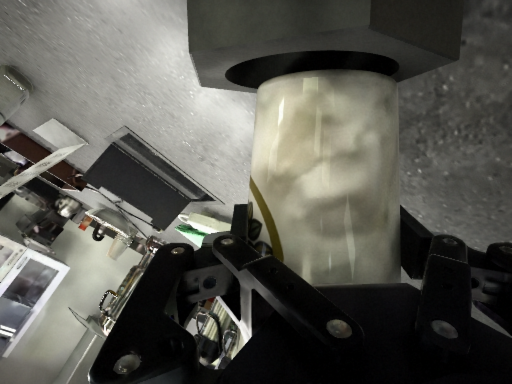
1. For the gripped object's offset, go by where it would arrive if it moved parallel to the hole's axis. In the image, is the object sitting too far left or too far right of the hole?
Right
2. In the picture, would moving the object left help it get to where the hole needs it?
Yes
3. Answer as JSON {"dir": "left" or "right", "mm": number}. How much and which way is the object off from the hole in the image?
{"dir": "right", "mm": 7.6}
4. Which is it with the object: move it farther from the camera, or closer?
Move it closer to the camera, 9.8 mm.
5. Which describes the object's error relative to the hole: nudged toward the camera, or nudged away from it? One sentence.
It's nudged away from the camera.
